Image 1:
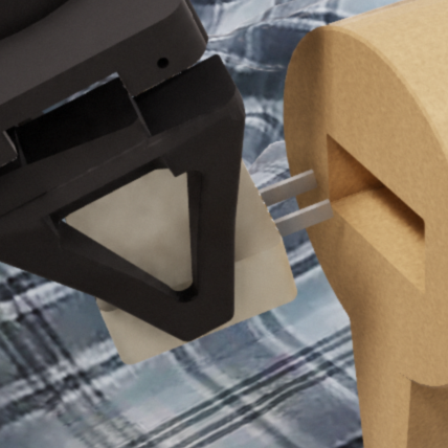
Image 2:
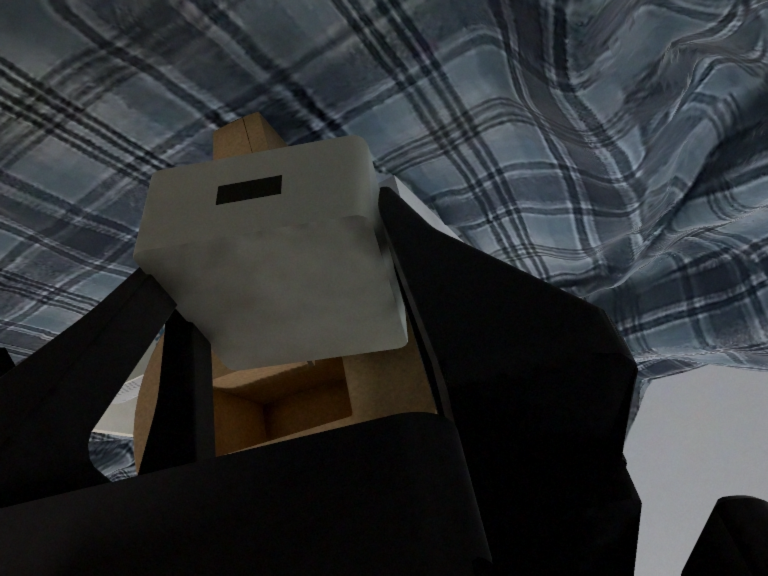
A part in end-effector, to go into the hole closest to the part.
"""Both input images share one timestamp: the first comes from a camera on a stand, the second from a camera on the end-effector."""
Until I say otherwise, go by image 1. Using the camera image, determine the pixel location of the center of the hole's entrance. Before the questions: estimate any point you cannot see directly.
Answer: (374, 212)
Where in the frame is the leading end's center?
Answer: (322, 192)
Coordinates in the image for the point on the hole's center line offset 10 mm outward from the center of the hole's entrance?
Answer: (341, 225)
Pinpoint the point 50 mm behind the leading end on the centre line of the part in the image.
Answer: (146, 262)
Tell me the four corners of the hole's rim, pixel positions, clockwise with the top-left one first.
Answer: (326, 132), (424, 220), (424, 295), (329, 205)
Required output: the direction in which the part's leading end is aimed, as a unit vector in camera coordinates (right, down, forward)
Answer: [0.92, -0.37, 0.11]
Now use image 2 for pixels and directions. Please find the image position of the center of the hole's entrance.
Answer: (271, 399)
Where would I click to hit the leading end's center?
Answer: (334, 354)
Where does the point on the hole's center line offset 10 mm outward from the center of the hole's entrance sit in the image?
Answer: (252, 392)
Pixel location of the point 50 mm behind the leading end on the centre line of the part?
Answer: (275, 241)
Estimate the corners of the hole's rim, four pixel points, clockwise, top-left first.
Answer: (198, 384), (338, 336), (353, 415), (204, 460)
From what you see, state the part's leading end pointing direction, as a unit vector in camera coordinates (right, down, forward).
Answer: [0.18, 0.56, 0.81]
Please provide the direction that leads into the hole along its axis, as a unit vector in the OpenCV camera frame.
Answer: [0.34, 0.34, 0.88]
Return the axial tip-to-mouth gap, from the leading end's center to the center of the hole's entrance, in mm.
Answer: 2.5 mm
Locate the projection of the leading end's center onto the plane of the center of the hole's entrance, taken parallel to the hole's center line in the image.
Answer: (338, 356)
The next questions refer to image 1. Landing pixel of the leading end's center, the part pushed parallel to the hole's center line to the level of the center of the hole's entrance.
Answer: (331, 189)
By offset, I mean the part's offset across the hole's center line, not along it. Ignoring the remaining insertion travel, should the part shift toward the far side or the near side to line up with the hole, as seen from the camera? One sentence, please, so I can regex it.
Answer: It should shift toward the near side.
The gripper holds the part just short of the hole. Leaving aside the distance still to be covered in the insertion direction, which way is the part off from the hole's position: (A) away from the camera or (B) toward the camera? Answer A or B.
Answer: A
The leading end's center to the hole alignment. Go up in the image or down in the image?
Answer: down
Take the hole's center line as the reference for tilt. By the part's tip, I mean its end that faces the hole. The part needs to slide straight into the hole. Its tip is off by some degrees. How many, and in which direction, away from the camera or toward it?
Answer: 16 degrees, toward the camera.
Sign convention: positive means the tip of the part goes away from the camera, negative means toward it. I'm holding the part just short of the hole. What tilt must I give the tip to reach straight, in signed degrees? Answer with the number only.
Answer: 16
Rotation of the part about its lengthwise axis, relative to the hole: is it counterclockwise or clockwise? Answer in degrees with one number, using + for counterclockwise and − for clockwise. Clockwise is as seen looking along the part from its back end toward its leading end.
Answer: -6
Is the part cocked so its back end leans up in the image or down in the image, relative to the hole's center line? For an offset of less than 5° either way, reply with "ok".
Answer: ok
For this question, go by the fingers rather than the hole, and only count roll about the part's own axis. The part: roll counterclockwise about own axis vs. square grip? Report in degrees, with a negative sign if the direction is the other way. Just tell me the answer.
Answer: -7
